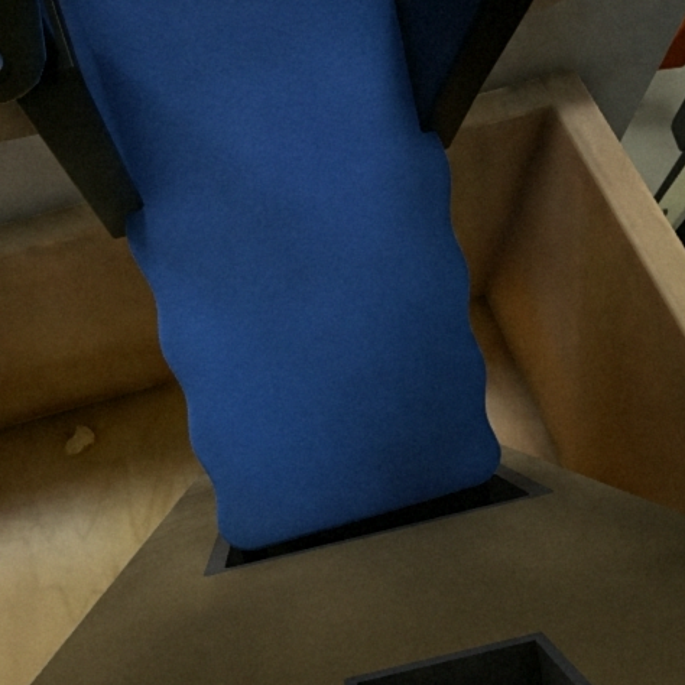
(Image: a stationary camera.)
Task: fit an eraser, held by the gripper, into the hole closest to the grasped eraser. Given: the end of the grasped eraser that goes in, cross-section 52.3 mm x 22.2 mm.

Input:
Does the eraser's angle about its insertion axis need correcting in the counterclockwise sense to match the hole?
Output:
No.
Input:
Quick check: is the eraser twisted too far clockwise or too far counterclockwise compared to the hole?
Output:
counterclockwise
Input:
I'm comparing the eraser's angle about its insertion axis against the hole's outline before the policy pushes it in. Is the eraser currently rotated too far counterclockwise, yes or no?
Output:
Yes.
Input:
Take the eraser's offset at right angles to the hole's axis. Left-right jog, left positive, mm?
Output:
-1.5 mm
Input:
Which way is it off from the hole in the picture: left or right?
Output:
Left
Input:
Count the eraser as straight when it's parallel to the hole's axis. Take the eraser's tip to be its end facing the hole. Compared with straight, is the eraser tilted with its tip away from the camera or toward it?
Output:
It's tilted with its tip away from the camera.
